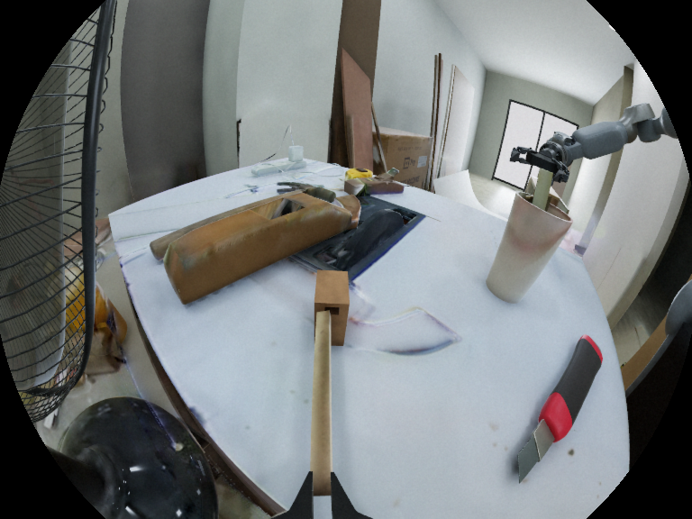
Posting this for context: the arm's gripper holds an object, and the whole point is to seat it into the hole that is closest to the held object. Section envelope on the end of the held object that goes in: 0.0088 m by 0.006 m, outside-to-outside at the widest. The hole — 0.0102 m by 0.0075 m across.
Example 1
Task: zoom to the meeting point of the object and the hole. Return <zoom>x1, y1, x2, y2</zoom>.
<zoom>280, 280, 380, 380</zoom>
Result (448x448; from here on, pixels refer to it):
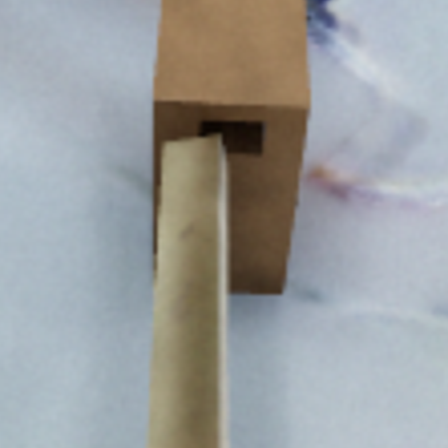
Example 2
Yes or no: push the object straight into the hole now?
No. Tilt the object's tail end 3° to the far side, pivoting on its leading end. Twist it 15° clockwise, as seen from its tail end. Shift the object 5.4 mm right. Then guide it straight in.
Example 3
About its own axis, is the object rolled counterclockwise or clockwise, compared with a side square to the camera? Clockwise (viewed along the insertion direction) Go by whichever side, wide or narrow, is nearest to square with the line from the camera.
Counterclockwise
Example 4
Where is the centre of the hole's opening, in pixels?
(231, 137)
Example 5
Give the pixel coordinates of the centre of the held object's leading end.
(195, 152)
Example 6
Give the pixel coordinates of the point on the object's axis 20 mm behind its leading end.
(192, 253)
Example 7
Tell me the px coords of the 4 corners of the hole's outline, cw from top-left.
(198, 119), (267, 122), (263, 155), (197, 152)
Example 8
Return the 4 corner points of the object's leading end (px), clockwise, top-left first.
(162, 142), (219, 133), (228, 162), (172, 170)
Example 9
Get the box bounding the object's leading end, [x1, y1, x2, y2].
[162, 133, 228, 170]
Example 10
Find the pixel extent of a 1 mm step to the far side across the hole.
4.5
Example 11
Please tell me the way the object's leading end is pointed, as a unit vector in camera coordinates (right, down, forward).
[-0.05, -0.52, 0.85]
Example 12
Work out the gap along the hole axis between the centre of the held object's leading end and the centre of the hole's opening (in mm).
3.2
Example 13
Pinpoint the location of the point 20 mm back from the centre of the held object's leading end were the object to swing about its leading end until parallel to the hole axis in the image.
(191, 258)
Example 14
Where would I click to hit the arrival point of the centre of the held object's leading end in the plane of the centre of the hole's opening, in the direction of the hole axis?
(196, 136)
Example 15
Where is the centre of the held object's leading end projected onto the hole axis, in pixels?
(231, 153)
